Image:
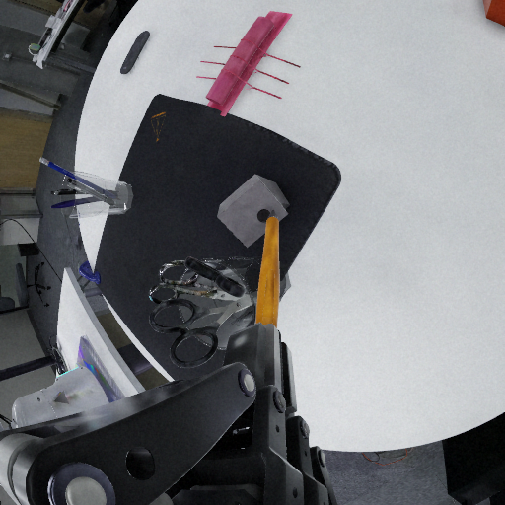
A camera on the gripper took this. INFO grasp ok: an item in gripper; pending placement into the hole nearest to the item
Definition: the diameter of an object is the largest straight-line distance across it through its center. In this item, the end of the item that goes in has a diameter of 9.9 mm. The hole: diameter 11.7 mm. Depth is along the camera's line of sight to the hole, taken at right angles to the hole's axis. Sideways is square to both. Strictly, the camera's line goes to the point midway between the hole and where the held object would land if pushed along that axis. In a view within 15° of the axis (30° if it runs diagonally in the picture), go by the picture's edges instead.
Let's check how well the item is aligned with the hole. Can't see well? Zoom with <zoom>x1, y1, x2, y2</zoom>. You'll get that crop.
<zoom>210, 150, 310, 250</zoom>
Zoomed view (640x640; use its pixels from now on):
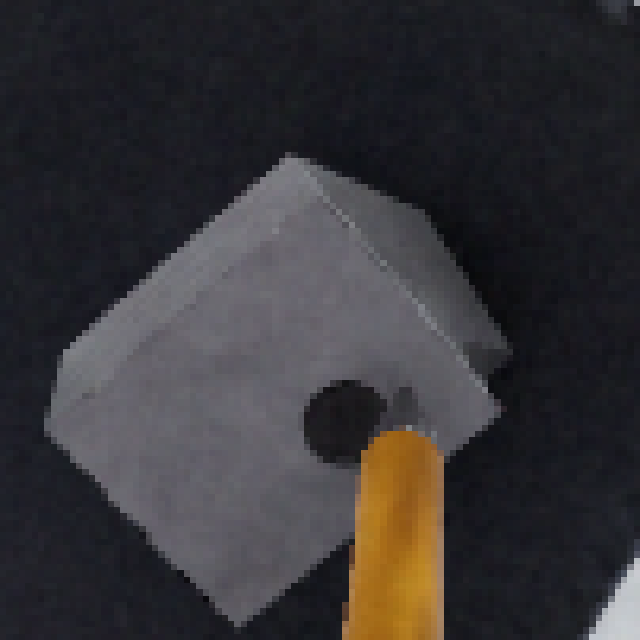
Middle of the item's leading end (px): (405,392)
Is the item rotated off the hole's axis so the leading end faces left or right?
Right
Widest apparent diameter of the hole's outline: 89 px
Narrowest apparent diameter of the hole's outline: 85 px
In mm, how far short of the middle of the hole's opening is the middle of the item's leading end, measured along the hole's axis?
Can't tell exactly from this far: about 0 to 5 mm. A closer look would help.
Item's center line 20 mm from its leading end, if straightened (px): (429,434)
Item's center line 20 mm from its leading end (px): (401,471)
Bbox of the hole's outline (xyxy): [302, 380, 390, 466]
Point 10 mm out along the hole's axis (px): (355,444)
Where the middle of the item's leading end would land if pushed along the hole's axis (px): (405,391)
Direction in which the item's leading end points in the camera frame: [0.09, -0.61, 0.78]
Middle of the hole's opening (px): (346,423)
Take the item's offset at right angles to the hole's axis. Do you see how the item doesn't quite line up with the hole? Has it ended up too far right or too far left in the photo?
It's ended up too far right.
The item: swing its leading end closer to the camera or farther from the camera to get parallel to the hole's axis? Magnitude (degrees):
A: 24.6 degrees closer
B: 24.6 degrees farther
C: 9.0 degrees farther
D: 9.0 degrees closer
C
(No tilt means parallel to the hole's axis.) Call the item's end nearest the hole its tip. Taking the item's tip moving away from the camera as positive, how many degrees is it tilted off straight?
-9.0°
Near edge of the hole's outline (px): (327,385)
